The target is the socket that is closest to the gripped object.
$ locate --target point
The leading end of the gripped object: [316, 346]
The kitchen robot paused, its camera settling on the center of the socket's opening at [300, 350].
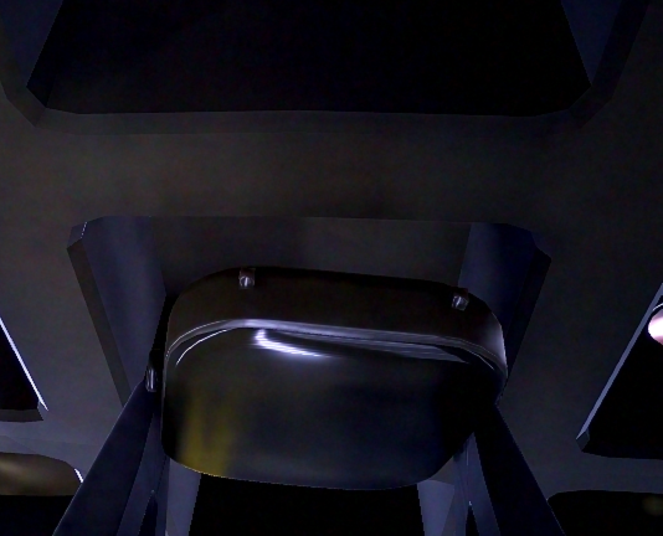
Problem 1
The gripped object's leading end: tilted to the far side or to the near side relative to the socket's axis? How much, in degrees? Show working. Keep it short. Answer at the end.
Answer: Leading end at [316, 346]
10 mm back along its center line: [315, 414]
If it were straight, that would be at [314, 412]
The difference has a component of 1.5 px to the far side
At about 3.32 px/mm, that's 1.5 / 3.32 = 0.5 mm
Its rear end leans asin(0.5 / 10) = 3° that way, so its leading end points to the near side
=> 3 degrees to the near side
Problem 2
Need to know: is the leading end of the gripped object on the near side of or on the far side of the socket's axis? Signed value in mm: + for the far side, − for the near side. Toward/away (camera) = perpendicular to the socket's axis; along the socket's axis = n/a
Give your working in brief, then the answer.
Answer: Leading end at [316, 346], socket at [300, 350]
Gap along the axis ≈ 5.4 mm
Pushed straight in, it lands at [317, 313]
Its miss has a component of 36.7 px to the near side
Scale that way ≈ 3.49 px/mm
Offset = 36.7 / 3.49 = 10.5 mm
=> -10.5
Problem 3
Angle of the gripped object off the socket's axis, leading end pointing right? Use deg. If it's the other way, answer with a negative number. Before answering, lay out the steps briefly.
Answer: Leading end at [316, 346]
10 mm back along its center line: [315, 414]
If it were straight, that would be at [314, 412]
The difference has a component of 1.4 px right
At about 7.63 px/mm, that's 1.4 / 7.63 = 0.2 mm
Its rear end leans asin(0.2 / 10) = 1° that way, so its leading end points left
=> -1
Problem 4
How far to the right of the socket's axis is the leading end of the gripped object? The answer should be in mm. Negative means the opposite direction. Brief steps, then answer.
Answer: Leading end at [316, 346], socket at [300, 350]
Gap along the axis ≈ 5.4 mm
Pushed straight in, it lands at [317, 313]
Its miss has a component of 15.0 px right
Scale that way ≈ 6.91 px/mm
Offset = 15.0 / 6.91 = 2.2 mm
=> 2.2
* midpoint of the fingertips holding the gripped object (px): [309, 404]
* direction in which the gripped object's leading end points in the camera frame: [0.08, -0.85, 0.52]
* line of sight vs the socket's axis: 60 degrees
